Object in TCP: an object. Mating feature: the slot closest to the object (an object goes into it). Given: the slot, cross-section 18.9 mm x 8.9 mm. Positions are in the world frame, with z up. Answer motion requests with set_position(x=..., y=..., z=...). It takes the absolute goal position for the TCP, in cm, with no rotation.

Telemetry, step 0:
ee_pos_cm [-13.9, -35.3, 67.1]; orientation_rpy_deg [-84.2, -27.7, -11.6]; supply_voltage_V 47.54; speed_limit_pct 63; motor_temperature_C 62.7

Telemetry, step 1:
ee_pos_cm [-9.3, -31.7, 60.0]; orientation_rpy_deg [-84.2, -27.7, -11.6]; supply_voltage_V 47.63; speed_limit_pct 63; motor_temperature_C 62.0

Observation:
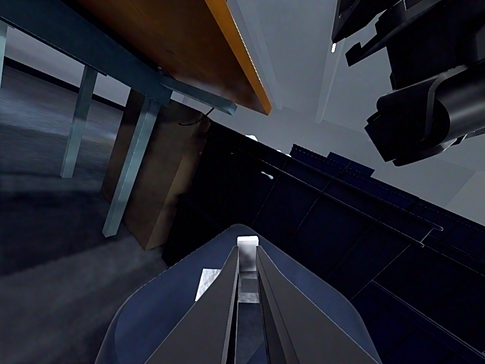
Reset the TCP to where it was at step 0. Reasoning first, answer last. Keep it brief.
Now at [-9.3, -31.7, 60.0]
Move by [-4.6, -3.6, 7.1]
x: -9.3 - 4.6 = -13.9
y: -31.7 - 3.6 = -35.3
z: 60.0 + 7.1 = 67.1
=> set_position(x=-13.9, y=-35.3, z=67.1)
